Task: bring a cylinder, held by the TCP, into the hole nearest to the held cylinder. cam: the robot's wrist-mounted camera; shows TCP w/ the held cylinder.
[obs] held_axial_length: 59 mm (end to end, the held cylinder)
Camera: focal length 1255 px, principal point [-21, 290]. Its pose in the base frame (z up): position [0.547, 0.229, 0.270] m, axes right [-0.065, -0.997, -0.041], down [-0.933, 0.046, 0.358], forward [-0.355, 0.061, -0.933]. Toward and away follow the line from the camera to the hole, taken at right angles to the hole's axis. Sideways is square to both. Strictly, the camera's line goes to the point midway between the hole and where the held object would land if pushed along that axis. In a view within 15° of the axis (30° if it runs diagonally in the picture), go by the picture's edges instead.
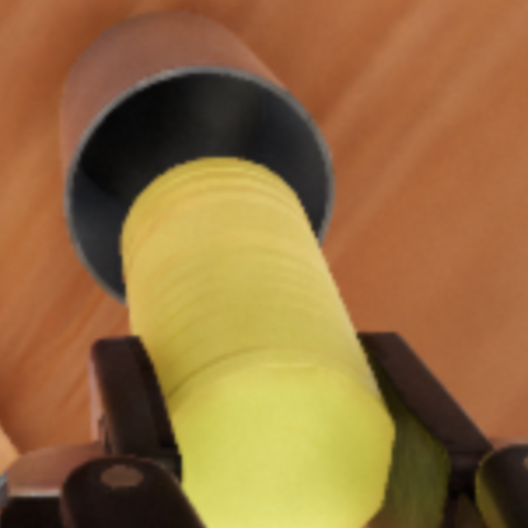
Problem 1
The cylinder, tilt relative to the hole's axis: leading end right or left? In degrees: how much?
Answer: 4° right

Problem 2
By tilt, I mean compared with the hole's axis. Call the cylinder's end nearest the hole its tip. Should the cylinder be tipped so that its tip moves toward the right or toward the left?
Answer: Its tip should move toward the left.

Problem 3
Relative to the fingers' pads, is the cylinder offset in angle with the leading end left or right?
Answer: Right

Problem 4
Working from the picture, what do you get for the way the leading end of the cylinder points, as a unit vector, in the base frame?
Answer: [0.15, -0.01, -0.99]

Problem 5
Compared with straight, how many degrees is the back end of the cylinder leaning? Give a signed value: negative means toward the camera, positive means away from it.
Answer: +8°

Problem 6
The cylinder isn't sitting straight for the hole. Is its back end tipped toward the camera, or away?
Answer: Away

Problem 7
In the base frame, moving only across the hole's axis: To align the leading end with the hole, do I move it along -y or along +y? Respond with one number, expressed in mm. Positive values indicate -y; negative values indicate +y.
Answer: -1.8

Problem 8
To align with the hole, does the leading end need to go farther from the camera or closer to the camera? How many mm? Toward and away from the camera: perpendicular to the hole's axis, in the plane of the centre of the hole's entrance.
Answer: 5.9 mm closer

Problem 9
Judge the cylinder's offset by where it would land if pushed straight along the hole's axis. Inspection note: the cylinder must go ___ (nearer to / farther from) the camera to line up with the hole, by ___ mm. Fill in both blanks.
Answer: Nearer to, 5.9 mm

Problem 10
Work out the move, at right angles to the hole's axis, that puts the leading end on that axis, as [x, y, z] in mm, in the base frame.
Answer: [5.6, 1.8, 0.0]

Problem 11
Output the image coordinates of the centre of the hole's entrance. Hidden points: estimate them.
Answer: [198, 199]

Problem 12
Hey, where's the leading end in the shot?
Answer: [213, 241]

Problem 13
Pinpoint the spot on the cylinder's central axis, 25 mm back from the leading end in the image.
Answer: [234, 321]

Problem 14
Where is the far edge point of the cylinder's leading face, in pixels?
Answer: [244, 313]

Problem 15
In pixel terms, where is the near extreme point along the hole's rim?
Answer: [150, 83]

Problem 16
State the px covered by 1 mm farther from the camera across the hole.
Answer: 5.8

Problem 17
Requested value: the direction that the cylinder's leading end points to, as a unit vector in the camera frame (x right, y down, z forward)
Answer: [0.04, -0.49, 0.87]

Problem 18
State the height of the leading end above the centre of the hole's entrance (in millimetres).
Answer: 4.8

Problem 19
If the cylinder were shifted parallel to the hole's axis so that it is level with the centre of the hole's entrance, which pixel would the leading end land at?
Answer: [209, 231]

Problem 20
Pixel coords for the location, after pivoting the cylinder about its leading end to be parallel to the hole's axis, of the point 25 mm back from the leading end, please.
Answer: [236, 297]
